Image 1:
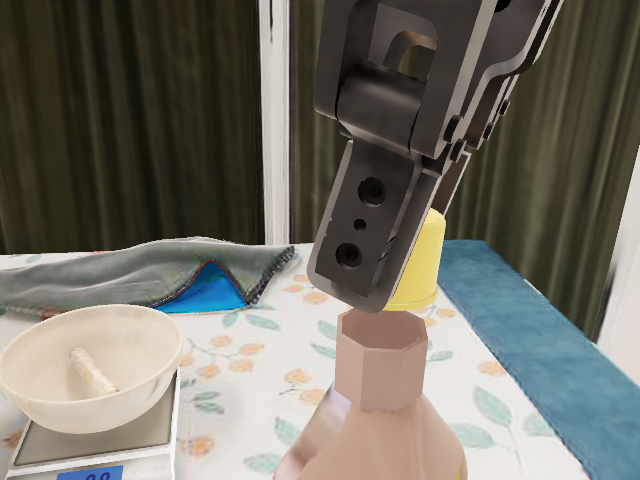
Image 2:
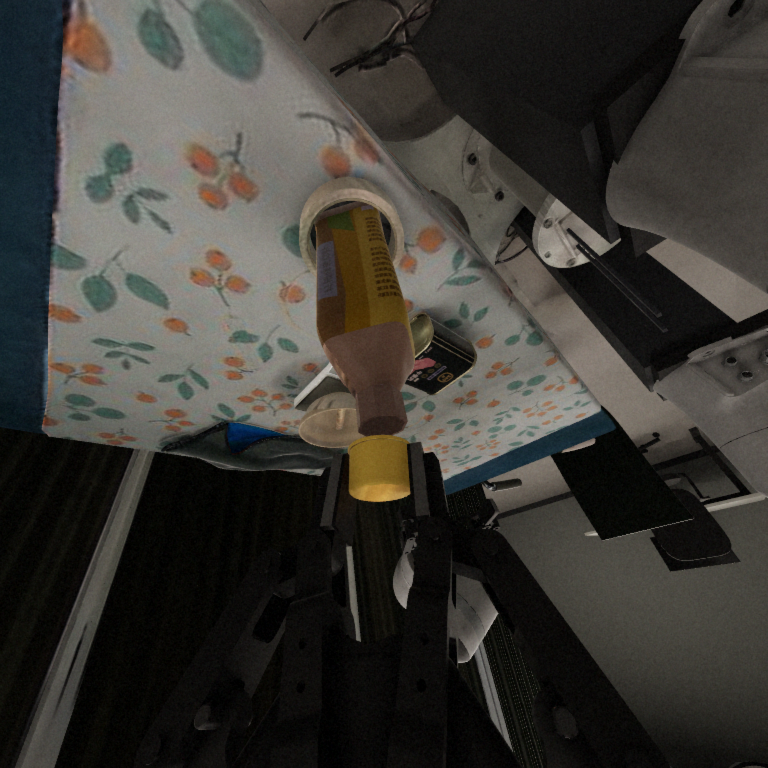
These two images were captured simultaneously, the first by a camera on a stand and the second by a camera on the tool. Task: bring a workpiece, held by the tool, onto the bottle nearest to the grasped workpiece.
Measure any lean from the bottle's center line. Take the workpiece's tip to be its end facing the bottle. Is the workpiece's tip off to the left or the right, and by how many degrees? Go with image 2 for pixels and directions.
The right, 5.6°
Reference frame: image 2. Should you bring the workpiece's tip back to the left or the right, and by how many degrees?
The left, 5.6°
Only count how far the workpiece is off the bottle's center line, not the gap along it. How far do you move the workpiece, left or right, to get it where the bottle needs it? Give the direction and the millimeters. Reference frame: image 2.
3.4 mm right
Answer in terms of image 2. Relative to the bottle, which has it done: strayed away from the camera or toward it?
away
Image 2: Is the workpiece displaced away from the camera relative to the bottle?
Yes
